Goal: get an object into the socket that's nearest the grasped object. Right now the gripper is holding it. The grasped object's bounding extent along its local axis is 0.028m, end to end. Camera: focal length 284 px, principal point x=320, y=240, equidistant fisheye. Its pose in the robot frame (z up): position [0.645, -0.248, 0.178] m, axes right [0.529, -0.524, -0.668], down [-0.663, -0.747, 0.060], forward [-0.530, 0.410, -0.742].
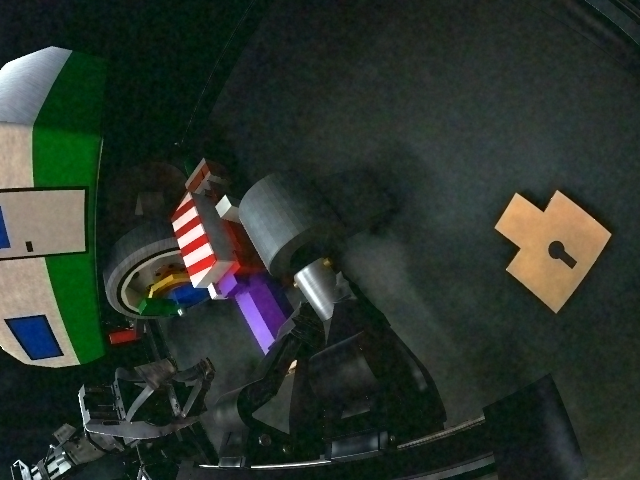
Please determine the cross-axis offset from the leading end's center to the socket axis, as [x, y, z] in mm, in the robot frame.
[4.8, 0.0, -1.4]
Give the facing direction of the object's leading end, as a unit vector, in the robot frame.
[0.17, 0.96, 0.20]
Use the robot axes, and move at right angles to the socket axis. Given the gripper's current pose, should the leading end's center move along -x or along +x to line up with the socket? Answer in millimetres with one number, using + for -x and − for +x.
-5
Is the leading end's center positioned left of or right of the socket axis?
left
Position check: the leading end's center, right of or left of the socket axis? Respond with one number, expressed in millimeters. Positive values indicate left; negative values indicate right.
5
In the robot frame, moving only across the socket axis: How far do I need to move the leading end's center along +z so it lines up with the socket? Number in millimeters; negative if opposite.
-1
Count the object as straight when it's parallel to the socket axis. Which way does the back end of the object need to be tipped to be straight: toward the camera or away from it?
The back end needs to be tipped toward the camera.
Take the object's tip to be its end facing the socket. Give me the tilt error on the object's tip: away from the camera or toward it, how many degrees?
Toward the camera, 15°
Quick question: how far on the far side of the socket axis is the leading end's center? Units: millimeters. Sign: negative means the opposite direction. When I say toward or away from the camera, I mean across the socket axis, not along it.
2
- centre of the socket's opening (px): x=308, y=251
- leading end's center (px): x=308, y=267
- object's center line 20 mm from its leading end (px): x=329, y=298
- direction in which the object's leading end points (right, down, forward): [-0.55, -0.82, 0.16]
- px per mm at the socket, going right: 1.9
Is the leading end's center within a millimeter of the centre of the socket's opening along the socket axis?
no
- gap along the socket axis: 6 mm
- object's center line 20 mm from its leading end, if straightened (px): x=328, y=298
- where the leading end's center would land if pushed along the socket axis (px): x=302, y=257
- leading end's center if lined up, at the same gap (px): x=314, y=261
